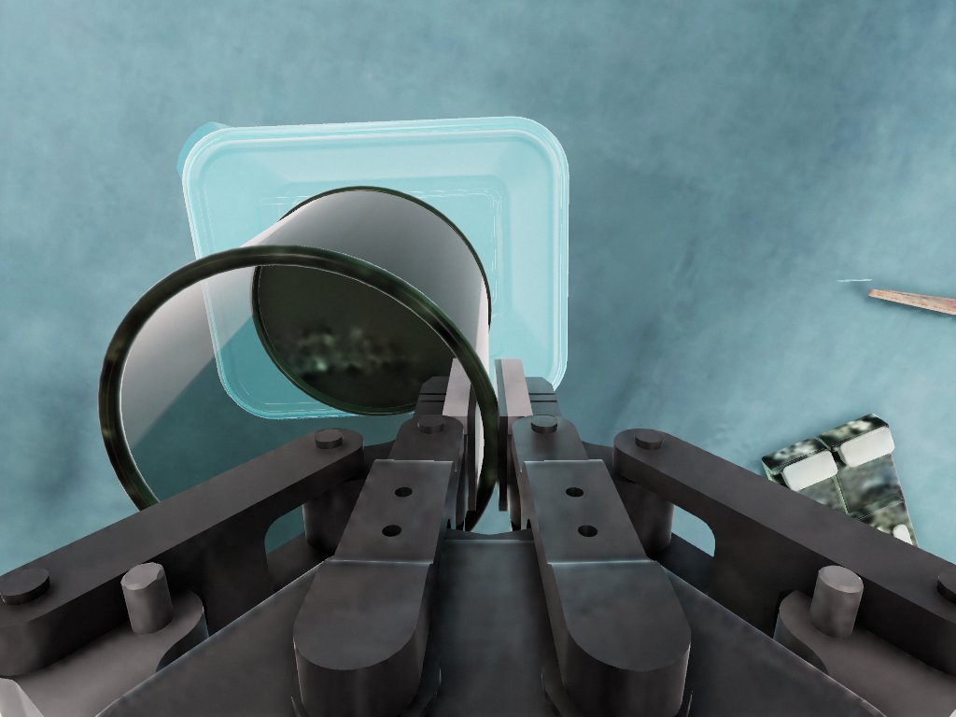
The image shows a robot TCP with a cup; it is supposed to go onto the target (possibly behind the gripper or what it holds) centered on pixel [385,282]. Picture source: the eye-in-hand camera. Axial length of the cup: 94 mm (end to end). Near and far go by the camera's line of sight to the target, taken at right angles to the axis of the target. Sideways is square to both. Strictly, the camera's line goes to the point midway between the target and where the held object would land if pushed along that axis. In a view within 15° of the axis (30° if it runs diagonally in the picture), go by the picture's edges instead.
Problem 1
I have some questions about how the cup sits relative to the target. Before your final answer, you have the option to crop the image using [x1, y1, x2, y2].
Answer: [140, 0, 670, 530]
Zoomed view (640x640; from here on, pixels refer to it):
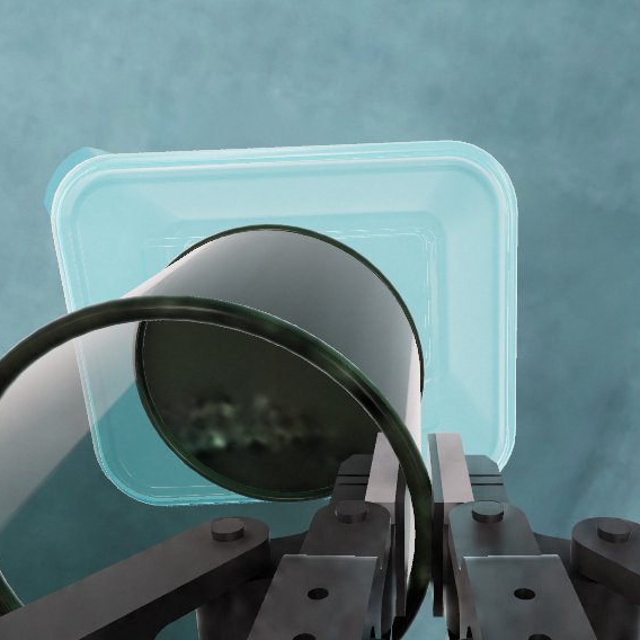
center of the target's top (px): [295, 341]

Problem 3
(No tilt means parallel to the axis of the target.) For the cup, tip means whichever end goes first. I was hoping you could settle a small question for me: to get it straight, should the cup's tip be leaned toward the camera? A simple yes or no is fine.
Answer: No

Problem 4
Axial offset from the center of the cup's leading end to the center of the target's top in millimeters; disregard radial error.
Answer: Unclear when looking along the axis: about 1 to 26 mm. A side view would settle it.
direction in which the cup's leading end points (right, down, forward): [0.02, -0.40, 0.92]

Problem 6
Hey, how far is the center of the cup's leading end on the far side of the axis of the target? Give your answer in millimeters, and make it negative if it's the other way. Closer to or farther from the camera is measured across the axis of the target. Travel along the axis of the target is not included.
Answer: 5

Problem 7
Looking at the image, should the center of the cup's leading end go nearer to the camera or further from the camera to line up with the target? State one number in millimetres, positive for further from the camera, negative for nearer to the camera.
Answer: -5
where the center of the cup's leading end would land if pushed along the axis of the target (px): [289, 353]
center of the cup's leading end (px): [280, 371]
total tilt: 4°
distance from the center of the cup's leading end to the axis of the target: 5 mm
